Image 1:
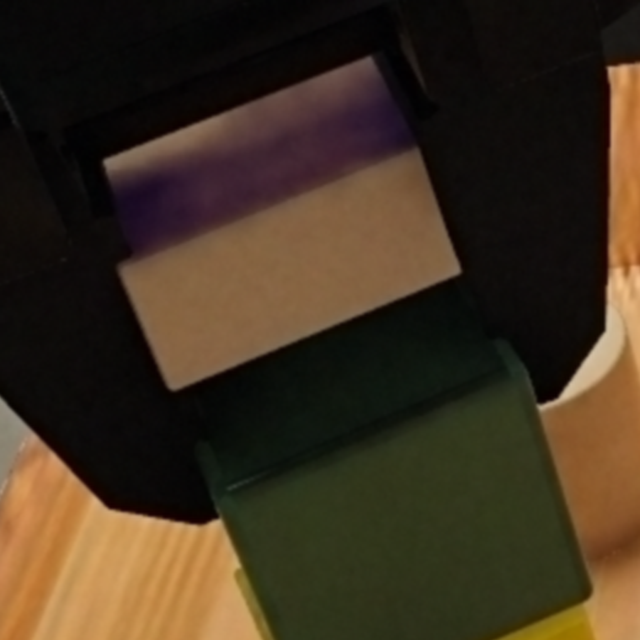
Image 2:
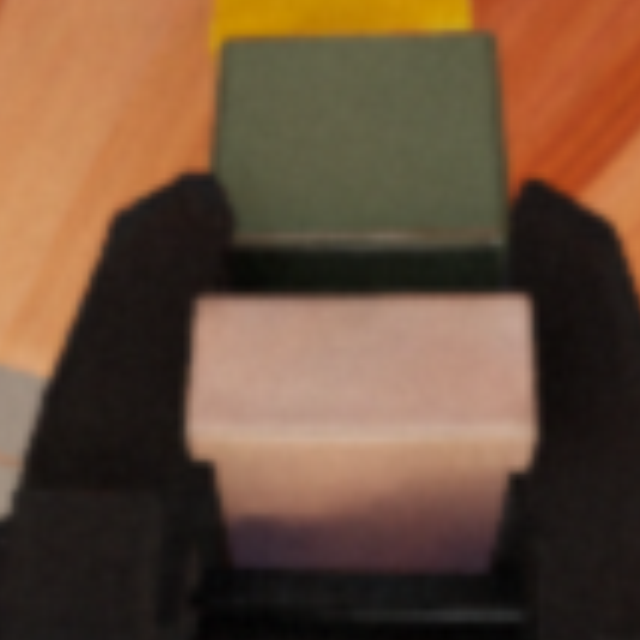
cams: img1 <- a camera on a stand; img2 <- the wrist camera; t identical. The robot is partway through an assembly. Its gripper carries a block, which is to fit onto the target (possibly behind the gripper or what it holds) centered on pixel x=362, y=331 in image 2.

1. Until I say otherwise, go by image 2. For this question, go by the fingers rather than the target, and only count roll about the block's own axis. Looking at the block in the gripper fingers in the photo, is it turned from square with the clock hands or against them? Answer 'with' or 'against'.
against
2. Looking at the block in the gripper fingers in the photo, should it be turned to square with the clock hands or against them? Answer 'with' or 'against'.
with
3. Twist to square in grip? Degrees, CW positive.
+2°
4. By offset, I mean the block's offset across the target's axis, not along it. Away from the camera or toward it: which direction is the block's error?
Toward the camera.
